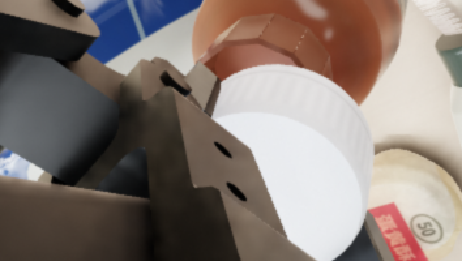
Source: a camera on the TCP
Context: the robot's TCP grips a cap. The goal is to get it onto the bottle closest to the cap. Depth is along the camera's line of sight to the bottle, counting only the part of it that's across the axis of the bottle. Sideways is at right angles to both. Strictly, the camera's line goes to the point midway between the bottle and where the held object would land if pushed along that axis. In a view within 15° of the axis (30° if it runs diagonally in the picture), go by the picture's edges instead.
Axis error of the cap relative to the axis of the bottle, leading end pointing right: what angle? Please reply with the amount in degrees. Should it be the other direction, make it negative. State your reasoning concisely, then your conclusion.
Leading end at [283, 145]
10 mm back along its center line: [274, 169]
If it were straight, that would be at [272, 169]
The difference has a component of 1.6 px right
At about 4.95 px/mm, that's 1.6 / 4.95 = 0.3 mm
Its rear end leans asin(0.3 / 10) = 2° that way, so its leading end points left
So: -2

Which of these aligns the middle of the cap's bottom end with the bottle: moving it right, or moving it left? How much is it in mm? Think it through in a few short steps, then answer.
Leading end at [283, 145], bottle at [253, 103]
Gap along the axis ≈ 15.5 mm
Pushed straight on, it lands at [297, 113]
Its miss has a component of 43.5 px right
Scale that way ≈ 4.24 px/mm
Offset = 43.5 / 4.24 = 10.3 mm
So: Left, 10.3 mm
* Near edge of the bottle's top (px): [281, 46]
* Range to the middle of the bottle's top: 15.4 cm
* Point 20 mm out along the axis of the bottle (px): [229, 144]
